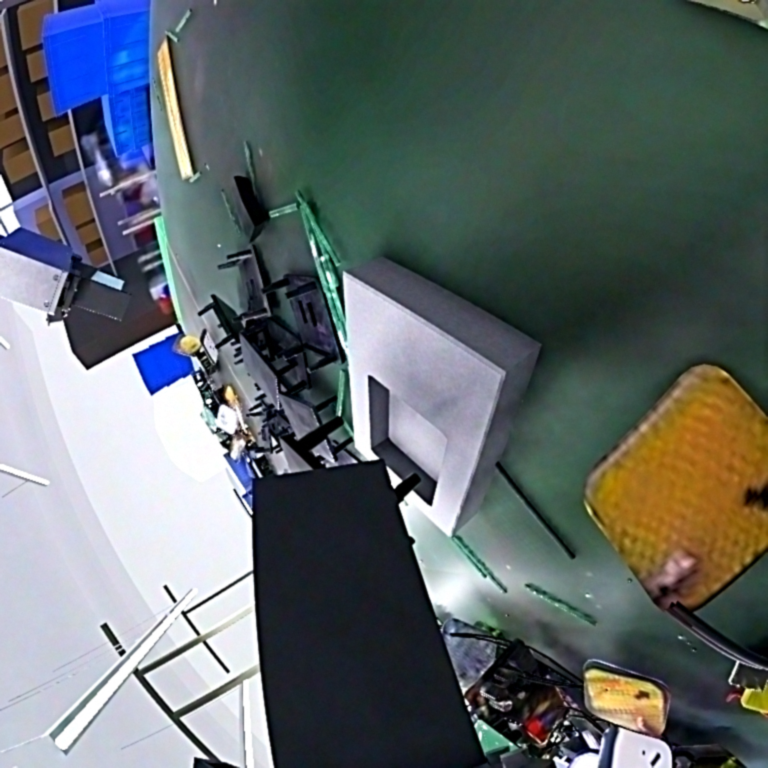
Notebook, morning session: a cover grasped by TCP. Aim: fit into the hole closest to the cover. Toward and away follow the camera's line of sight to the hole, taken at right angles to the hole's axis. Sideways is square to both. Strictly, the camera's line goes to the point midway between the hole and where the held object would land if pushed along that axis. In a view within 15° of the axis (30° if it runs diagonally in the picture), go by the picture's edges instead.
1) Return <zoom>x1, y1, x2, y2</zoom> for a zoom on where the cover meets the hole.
<zoom>210, 280, 570, 640</zoom>
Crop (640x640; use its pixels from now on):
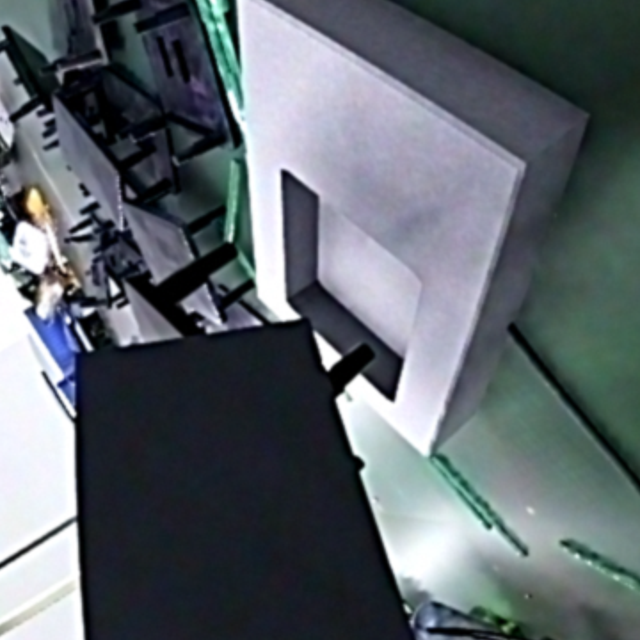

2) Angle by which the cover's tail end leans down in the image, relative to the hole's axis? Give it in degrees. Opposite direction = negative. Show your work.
Leading end at (300, 363)
10 mm back along its center line: (256, 399)
If it were straight, that would be at (253, 396)
The difference has a component of 4.3 px down in the image
At about 6.09 px/mm, that's 4.3 / 6.09 = 0.7 mm
Its tail end leans asin(0.7 / 10) = 4° that way, so its leading end points up in the image
Final answer: +4

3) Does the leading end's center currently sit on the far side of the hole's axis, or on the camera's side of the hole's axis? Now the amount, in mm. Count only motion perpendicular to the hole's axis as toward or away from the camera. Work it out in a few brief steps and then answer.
Leading end at (300, 363), hole at (341, 294)
Gap along the axis ≈ 22.9 mm
Pushed straight in, it lands at (396, 292)
Its miss has a component of 45.1 px towards the camera
Scale that way ≈ 2.34 px/mm
Offset = 45.1 / 2.34 = 19.3 mm
Final answer: 19.3 mm to the camera's side

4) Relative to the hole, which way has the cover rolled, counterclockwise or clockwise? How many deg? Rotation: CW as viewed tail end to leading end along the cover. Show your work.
Across its leading end, its midline runs from (238, 311) to (370, 418)
Matched to the hole, that would run from (238, 309) to (369, 421)
So it's rolled about 3° counterclockwise
Final answer: 3 degrees counterclockwise

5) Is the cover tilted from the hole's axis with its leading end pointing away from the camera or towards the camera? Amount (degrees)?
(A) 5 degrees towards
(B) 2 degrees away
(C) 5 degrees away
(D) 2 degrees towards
B

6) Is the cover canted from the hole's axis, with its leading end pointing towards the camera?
No

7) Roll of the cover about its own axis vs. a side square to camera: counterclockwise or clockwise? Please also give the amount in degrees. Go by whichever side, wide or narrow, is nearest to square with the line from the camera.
26 degrees counterclockwise
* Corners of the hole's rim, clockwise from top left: (280, 163), (422, 279), (394, 407), (284, 303)
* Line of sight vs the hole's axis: 65 degrees
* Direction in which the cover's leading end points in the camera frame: [0.70, -0.49, 0.51]
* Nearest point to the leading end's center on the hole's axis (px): (254, 354)
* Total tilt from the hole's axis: 4 degrees
